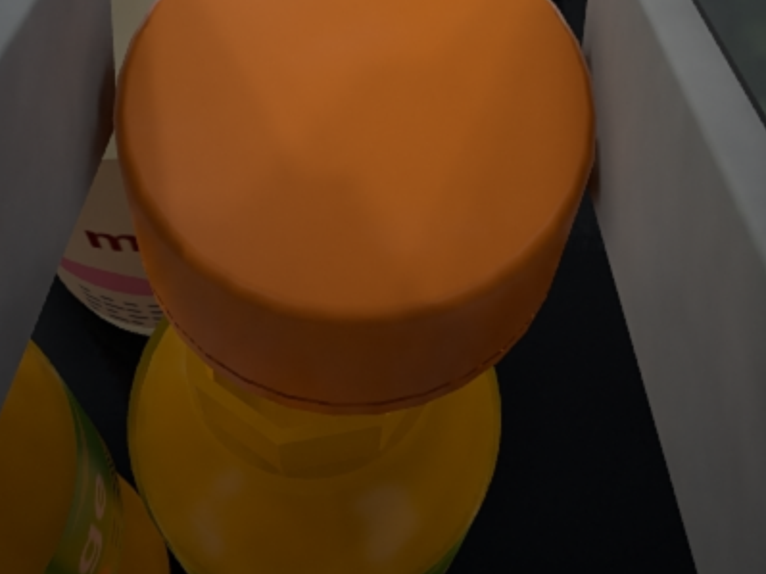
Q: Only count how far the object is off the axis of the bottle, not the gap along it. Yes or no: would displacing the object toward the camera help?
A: No
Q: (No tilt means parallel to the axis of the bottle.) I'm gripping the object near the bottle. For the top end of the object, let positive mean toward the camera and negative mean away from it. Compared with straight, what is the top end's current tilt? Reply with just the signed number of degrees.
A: -3
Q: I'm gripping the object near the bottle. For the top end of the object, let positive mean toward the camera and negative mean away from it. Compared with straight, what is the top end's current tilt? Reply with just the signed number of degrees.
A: -3
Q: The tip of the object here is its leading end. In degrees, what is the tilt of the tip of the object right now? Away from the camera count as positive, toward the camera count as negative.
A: -3°
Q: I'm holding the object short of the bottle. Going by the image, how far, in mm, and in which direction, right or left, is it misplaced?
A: 3.9 mm, right
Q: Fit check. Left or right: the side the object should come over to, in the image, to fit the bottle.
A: Left
